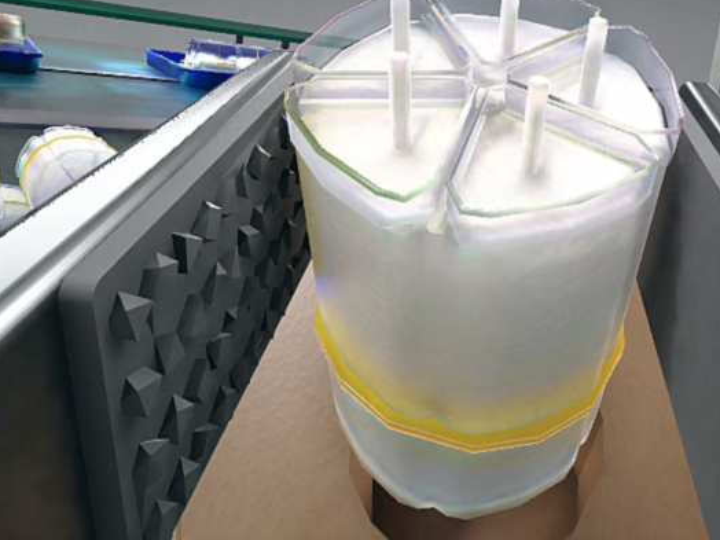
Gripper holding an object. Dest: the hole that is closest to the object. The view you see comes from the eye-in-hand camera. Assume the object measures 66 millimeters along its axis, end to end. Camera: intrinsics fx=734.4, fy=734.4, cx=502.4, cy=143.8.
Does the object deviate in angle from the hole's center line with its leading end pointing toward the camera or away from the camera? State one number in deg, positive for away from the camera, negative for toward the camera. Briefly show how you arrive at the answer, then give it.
Leading end at [467, 394]
50 mm back along its center line: [482, 142]
If it were straight, that would be at [467, 210]
The difference has a component of 73.4 px away from the camera
At about 7.62 px/mm, that's 73.4 / 7.62 = 9.6 mm
Its back end leans asin(9.6 / 50) = 11° that way, so its leading end points toward the camera
Answer: -11
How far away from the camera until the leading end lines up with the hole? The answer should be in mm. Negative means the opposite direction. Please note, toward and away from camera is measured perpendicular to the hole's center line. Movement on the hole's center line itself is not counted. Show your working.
Leading end at [467, 394], hole at [477, 429]
Gap along the axis ≈ 15.4 mm
Pushed straight in, it lands at [467, 427]
Its miss has a component of 1.9 px away from the camera
Scale that way ≈ 6.03 px/mm
Offset = 1.9 / 6.03 = 0.3 mm
Answer: -0.3
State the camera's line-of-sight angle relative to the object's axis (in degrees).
32 deg
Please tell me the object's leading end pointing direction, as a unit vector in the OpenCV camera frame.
[-0.07, 0.77, 0.64]
